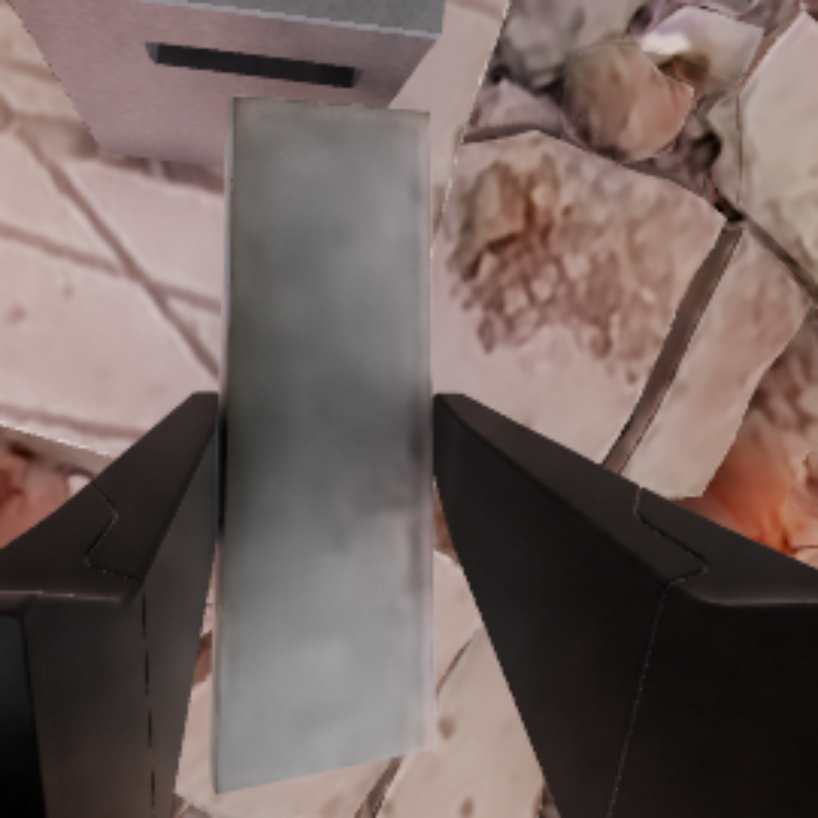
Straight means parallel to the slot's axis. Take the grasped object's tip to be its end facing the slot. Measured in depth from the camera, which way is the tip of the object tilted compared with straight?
Toward the camera
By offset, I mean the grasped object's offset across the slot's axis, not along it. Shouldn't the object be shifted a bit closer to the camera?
Yes
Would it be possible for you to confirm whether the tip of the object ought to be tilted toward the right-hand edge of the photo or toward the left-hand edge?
It ought to be tilted toward the right-hand edge.
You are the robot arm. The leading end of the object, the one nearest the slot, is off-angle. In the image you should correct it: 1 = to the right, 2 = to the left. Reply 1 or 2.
1
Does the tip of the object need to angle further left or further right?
Further right
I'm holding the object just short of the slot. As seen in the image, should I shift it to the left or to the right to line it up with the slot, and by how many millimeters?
To the left, 12 mm
